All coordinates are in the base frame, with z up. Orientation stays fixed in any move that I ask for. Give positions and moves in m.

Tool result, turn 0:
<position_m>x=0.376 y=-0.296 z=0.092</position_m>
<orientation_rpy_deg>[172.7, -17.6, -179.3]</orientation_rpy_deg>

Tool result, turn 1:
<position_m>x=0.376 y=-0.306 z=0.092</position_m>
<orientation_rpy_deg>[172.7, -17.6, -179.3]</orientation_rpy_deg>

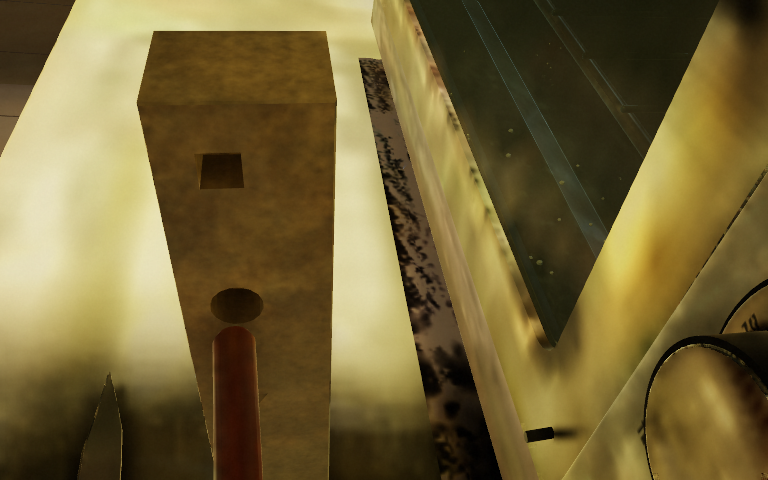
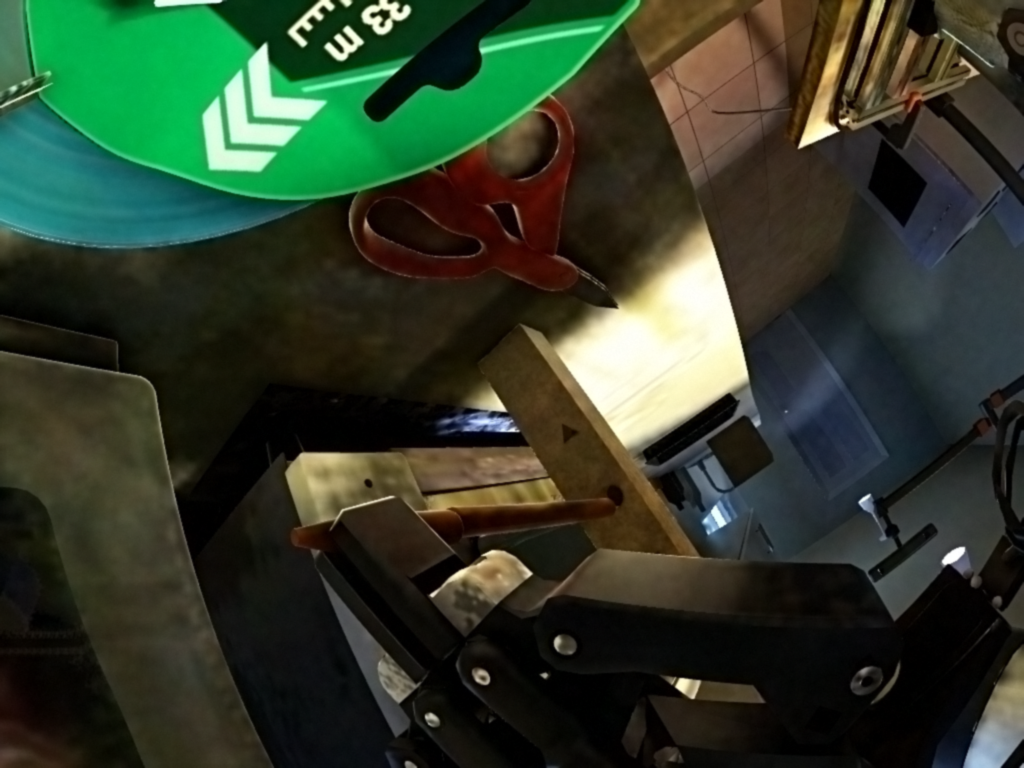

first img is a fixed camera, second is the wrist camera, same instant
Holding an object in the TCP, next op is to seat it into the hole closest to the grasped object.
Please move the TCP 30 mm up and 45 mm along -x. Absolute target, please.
x=0.331 y=-0.306 z=0.122
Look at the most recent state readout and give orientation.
[172.7, -17.6, -179.3]
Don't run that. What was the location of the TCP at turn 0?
x=0.376 y=-0.296 z=0.092
